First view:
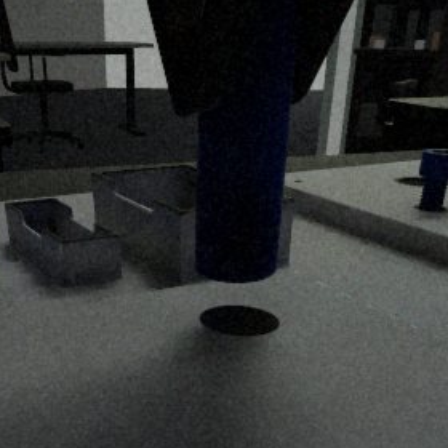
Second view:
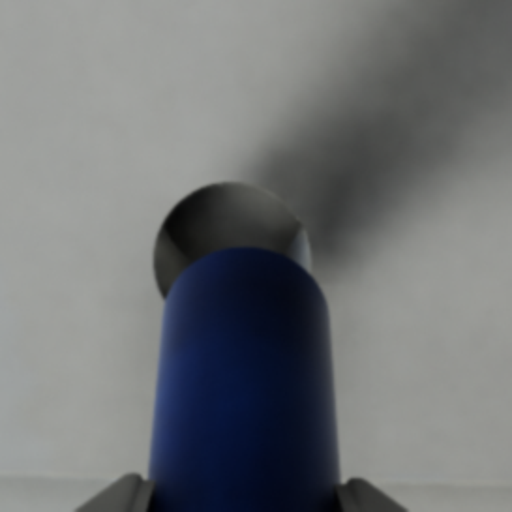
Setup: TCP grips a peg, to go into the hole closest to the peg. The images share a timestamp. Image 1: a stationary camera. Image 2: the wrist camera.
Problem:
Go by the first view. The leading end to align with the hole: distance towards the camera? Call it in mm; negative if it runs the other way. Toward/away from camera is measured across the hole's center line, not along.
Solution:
-0.8
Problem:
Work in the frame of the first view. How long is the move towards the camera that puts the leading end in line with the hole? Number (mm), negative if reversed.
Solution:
-0.8
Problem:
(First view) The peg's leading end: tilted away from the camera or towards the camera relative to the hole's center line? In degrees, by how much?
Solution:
0 degrees
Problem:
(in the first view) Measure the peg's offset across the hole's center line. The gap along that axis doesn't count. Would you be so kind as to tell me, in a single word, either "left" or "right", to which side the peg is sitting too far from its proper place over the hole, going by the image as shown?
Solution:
left
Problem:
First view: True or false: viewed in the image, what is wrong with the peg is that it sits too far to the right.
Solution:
False
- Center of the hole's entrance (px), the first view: (240, 319)
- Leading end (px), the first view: (235, 270)
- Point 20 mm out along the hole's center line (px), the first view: (246, 218)
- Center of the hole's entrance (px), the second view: (229, 261)
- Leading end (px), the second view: (246, 319)
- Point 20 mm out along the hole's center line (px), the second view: (225, 375)
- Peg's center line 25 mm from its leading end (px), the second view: (244, 483)
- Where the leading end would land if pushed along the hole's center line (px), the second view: (247, 264)
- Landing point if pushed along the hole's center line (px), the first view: (232, 320)
